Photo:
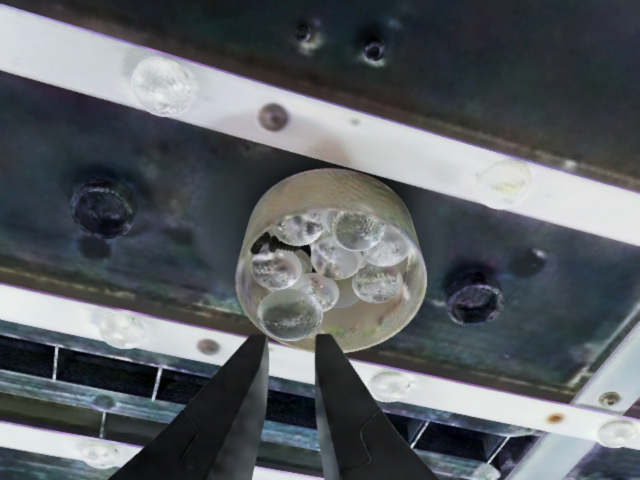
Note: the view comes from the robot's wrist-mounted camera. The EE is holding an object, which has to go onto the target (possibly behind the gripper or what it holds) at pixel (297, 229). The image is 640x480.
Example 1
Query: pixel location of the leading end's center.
(290, 312)
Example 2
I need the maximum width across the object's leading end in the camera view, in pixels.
66 px
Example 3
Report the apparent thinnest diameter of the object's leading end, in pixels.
47 px
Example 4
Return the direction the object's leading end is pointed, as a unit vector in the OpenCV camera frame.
[-0.01, -0.62, 0.79]
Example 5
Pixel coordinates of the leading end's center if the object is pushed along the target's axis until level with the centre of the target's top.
(295, 229)
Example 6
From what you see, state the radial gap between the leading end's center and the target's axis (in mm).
0.5 mm
